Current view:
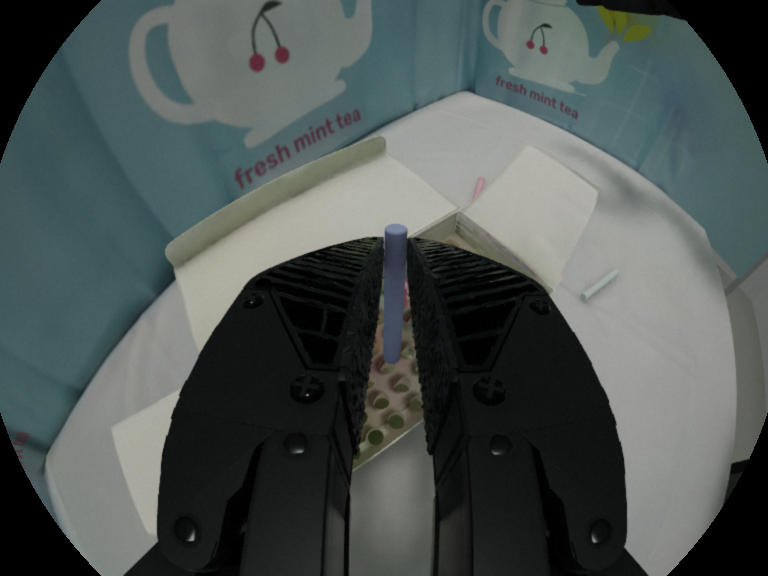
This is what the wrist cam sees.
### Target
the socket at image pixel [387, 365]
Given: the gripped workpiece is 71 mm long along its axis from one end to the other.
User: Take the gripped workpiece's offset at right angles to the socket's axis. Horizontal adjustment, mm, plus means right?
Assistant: -2.4 mm
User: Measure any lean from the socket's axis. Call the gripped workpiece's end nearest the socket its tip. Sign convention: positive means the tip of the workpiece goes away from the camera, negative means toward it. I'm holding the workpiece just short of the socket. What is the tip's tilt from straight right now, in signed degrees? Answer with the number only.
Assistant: -19
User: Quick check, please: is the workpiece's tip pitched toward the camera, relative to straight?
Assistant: Yes
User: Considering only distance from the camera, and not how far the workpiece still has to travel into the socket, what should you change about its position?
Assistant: Move it closer to the camera
